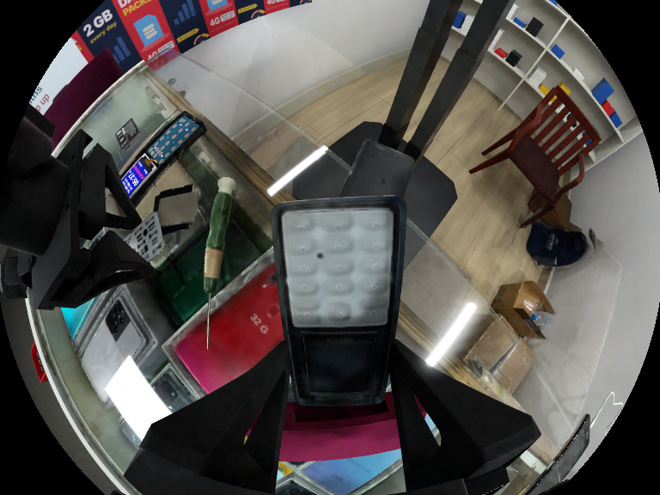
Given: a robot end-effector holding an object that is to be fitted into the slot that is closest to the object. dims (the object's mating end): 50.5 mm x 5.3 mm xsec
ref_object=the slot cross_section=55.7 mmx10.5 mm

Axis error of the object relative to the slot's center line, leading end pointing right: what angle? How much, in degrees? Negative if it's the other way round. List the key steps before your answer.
Leading end at (339, 403)
50 mm back along its center line: (338, 340)
If it were straight, that would be at (336, 333)
The difference has a component of 1.9 px right
At about 2.15 px/mm, that's 1.9 / 2.15 = 0.9 mm
Its rear end leans asin(0.9 / 50) = 1° that way, so its leading end points left
So: -1
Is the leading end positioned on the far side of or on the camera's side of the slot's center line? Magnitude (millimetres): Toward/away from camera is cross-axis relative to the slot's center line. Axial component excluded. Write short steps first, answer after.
Leading end at (339, 403), slot at (340, 412)
Gap along the axis ≈ 5.0 mm
Pushed straight in, it lands at (339, 408)
Its miss has a component of 4.3 px away from the camera
Scale that way ≈ 1.2 px/mm
Offset = 4.3 / 1.2 = 3.6 mm
So: 3.6 mm to the far side
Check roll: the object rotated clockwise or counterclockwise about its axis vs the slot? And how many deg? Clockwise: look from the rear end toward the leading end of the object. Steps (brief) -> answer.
Across its leading end, its midline runs from (298, 402) to (380, 401)
Matched to the slot, that would run from (297, 405) to (379, 397)
So it's rolled about 6° clockwise
So: 6° clockwise
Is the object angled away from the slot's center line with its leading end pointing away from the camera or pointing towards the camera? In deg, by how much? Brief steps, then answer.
If it were straight, the object would be seen about 42° from end-on
It's seen about 35° from end-on
Its rear end leans 42 - 35 = 7° towards the camera, so its leading end points away from the camera
So: 7° away
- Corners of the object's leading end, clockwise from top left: (298, 399), (379, 397), (380, 404), (297, 405)
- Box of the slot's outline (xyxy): [292, 400, 389, 422]
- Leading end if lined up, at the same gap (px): (340, 407)
